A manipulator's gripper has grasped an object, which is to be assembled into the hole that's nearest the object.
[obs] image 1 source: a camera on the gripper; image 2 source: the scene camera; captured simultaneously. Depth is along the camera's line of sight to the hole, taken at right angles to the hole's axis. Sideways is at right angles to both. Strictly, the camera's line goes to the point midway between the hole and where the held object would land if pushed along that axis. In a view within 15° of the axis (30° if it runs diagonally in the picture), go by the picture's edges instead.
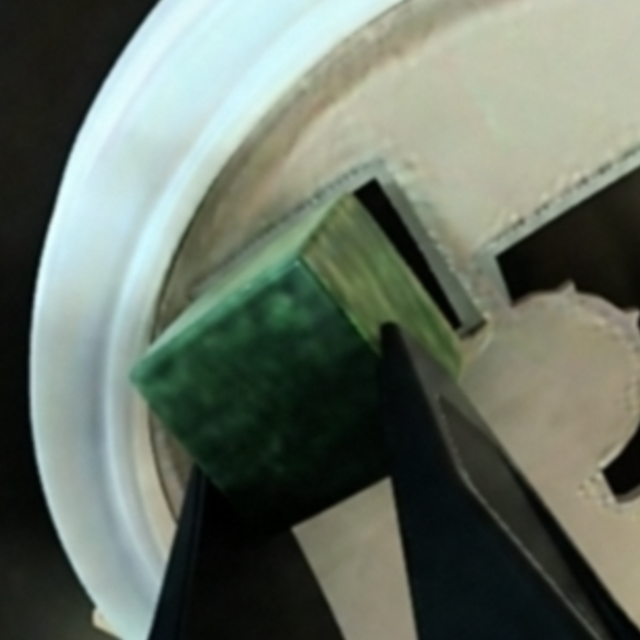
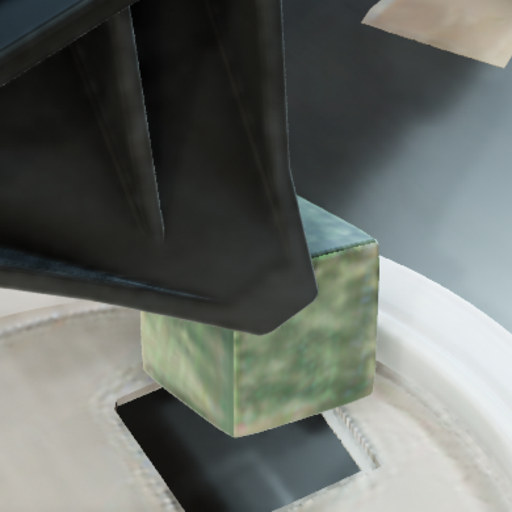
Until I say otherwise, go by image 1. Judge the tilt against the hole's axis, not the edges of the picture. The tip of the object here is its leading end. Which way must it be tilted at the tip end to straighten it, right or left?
left
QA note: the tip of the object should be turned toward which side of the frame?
Left
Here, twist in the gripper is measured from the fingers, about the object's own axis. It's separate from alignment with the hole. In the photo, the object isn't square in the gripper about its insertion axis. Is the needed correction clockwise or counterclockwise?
Counterclockwise
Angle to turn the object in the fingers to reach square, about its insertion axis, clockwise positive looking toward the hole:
-2°
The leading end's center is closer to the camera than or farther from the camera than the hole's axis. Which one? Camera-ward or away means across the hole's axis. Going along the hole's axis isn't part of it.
Closer
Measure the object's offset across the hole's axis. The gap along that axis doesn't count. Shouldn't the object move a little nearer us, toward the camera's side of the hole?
No
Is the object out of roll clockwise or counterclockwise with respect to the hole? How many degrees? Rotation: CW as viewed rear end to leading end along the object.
Counterclockwise, 4 degrees
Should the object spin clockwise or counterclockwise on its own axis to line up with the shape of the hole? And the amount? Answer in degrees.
Clockwise, 4 degrees
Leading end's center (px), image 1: [330, 321]
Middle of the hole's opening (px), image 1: [339, 311]
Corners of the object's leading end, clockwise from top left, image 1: [198, 296], [350, 183], [470, 349], [313, 440]
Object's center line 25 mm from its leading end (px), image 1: [288, 395]
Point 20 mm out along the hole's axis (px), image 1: [364, 363]
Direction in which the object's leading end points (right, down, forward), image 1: [0.25, -0.46, 0.85]
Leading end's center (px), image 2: [256, 385]
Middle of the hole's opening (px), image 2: [244, 432]
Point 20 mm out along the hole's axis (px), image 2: [241, 356]
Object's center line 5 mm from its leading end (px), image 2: [257, 359]
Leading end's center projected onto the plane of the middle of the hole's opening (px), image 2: [257, 419]
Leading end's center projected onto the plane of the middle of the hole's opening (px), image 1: [320, 300]
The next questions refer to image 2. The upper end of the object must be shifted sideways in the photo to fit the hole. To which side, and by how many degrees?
Left, 2°
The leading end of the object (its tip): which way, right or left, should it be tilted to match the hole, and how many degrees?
Right, 2°
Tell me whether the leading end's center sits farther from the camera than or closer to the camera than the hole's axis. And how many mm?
Farther, 2.8 mm
